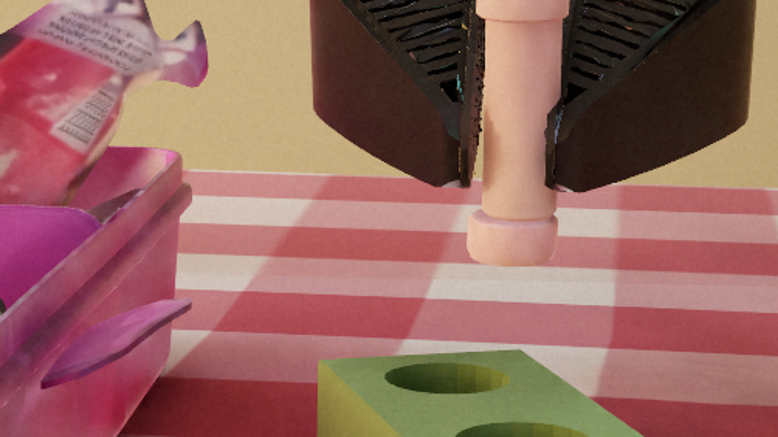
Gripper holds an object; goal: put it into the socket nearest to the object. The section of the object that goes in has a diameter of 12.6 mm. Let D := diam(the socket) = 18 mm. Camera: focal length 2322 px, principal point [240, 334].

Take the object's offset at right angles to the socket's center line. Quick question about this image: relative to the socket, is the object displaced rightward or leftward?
It's displaced rightward.

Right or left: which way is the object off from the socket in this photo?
It's off to the right.

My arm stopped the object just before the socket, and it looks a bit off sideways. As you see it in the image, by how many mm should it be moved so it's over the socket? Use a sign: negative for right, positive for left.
+8.6 mm

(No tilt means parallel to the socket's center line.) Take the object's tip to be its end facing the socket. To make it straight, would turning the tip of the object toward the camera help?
Yes

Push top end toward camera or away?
away

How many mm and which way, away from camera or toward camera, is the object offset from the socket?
4.4 mm toward the camera.

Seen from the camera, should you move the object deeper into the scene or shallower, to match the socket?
Deeper

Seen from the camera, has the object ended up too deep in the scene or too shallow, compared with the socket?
Too shallow
